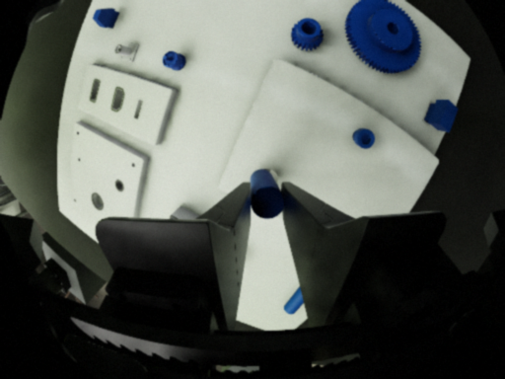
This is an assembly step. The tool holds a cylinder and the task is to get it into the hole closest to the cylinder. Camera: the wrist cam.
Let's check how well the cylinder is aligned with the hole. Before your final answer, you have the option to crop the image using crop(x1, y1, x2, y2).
crop(210, 140, 310, 240)
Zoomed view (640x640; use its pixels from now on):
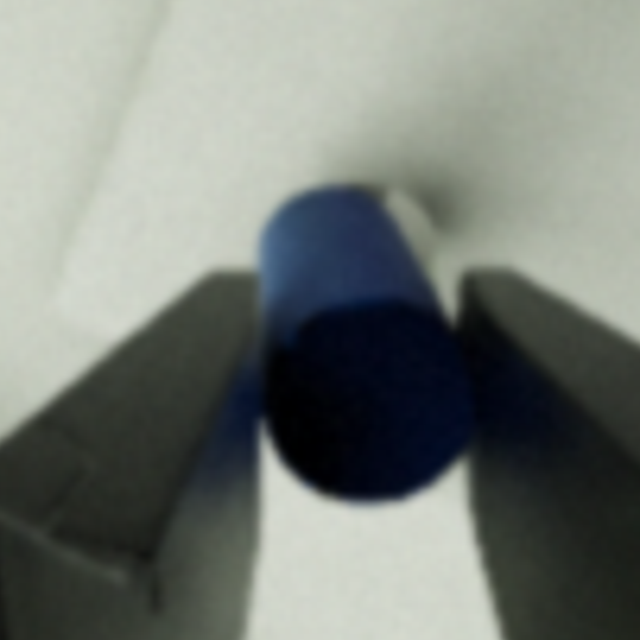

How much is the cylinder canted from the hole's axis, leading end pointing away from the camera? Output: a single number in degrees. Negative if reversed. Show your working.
Leading end at (331, 258)
30 mm back along its center line: (352, 334)
If it were straight, that would be at (290, 364)
The difference has a component of 46.3 px closer to the camera
At about 10.64 px/mm, that's 46.3 / 10.64 = 4.4 mm
Its tail end leans asin(4.4 / 30) = 8° that way, so its leading end points farther from the camera
So: +8

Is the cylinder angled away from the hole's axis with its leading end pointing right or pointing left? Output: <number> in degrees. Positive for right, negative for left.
-8

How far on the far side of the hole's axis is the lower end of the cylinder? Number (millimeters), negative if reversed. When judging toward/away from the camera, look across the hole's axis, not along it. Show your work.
Leading end at (331, 258), hole at (364, 257)
Gap along the axis ≈ 7.5 mm
Pushed straight in, it lands at (339, 237)
Its miss has a component of 9.7 px closer to the camera
Scale that way ≈ 8.44 px/mm
Offset = 9.7 / 8.44 = 1.1 mm
So: -1.1

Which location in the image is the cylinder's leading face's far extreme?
(308, 327)

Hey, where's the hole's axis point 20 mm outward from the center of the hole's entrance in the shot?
(345, 319)

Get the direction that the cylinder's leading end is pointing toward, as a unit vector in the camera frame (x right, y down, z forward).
[-0.02, -0.26, 0.97]

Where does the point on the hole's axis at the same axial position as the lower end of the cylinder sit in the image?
(357, 278)

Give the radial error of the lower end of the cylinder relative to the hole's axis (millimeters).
3.6 mm
